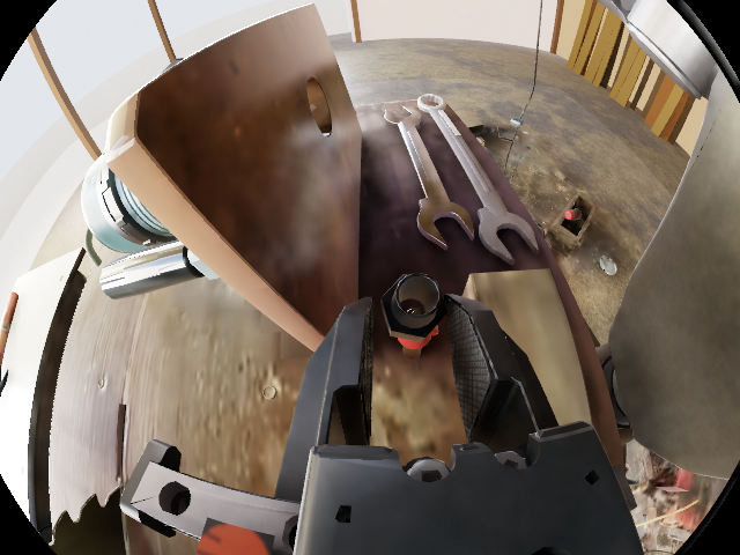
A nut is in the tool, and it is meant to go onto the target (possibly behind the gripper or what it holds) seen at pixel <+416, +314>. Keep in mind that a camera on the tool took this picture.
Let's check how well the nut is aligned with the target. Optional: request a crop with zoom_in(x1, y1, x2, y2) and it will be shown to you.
zoom_in(340, 250, 460, 370)
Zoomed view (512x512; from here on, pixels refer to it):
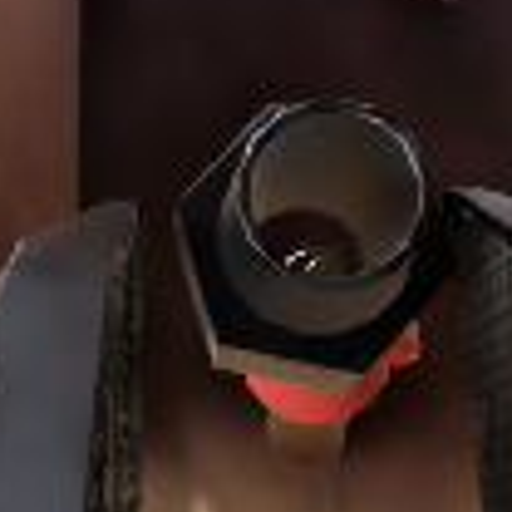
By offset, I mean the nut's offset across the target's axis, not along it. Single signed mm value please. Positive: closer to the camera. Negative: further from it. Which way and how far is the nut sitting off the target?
4.8
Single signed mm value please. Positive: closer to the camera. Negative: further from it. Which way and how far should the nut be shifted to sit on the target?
-4.8
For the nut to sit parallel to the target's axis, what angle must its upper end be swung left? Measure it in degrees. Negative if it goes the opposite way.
4.2
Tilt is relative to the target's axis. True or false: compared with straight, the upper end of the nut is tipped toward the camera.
True
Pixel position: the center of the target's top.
(324, 276)
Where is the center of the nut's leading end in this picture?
(302, 273)
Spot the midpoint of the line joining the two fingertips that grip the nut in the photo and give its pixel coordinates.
(313, 176)
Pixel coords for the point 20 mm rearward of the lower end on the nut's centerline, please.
(322, 223)
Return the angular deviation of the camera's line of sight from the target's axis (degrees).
25.5
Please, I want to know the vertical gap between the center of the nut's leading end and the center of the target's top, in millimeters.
10.3
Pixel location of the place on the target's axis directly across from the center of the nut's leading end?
(329, 231)
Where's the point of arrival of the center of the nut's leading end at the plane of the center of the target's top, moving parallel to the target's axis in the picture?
(298, 315)
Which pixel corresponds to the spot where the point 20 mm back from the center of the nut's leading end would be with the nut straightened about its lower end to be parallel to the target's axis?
(309, 169)
